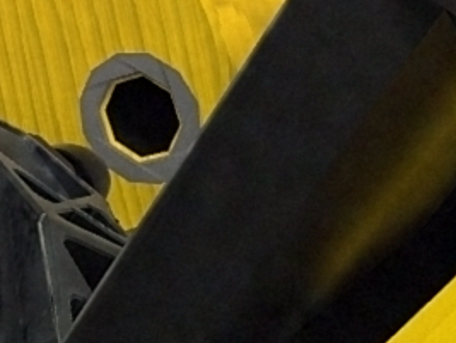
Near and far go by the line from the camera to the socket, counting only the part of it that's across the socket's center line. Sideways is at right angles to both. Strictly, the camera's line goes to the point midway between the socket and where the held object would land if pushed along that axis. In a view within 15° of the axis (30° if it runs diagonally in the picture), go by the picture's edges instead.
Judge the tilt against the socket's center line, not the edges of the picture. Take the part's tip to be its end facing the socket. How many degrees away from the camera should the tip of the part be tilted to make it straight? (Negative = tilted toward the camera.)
-4°
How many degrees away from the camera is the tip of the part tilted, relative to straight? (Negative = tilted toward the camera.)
4°
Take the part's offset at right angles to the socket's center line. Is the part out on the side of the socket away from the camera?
No
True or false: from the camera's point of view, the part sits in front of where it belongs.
True
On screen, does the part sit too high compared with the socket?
No
